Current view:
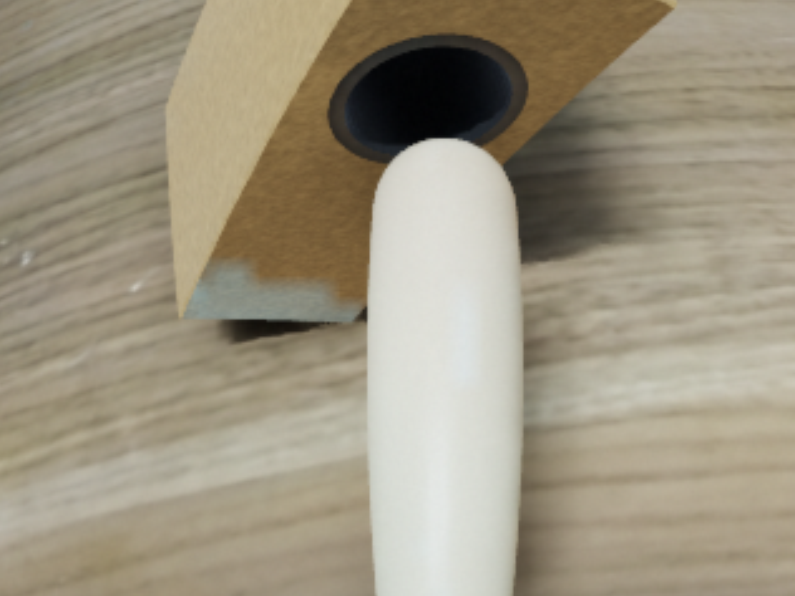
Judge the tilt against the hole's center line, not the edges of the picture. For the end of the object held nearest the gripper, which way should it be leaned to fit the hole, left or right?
right
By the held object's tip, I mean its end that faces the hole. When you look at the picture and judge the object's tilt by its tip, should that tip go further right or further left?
The tip should go further left.
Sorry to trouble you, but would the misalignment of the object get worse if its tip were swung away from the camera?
No
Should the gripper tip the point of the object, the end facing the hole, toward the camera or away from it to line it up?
Away from it
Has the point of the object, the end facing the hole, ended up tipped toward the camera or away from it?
Toward the camera
